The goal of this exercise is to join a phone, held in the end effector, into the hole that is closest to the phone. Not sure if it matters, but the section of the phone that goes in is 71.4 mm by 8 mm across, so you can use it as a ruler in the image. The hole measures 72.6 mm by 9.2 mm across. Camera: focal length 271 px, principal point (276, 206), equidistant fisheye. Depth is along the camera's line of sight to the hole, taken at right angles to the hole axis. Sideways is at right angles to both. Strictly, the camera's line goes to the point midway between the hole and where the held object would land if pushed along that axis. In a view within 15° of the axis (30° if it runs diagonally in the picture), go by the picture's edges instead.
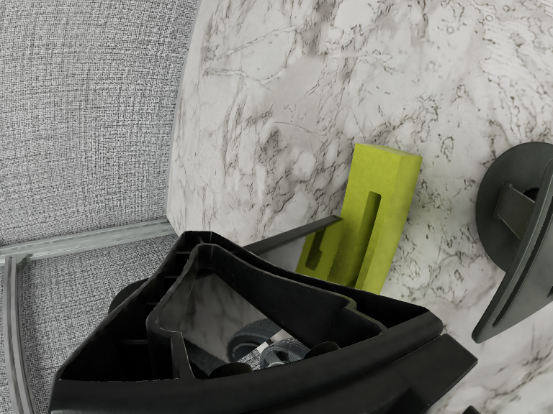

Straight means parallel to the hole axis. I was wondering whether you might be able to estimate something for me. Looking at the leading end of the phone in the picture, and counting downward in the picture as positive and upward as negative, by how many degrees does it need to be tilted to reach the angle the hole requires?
+5°
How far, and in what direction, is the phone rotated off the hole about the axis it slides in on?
3 degrees clockwise
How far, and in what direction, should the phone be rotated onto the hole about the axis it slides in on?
3 degrees counterclockwise
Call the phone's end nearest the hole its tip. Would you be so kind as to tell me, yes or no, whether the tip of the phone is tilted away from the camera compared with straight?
Yes
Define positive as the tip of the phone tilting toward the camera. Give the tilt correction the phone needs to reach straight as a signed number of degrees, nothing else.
10
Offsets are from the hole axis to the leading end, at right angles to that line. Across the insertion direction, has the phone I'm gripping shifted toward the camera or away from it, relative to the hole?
It has shifted away from the camera.
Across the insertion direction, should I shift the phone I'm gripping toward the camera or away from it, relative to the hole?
I should shift it toward the camera.
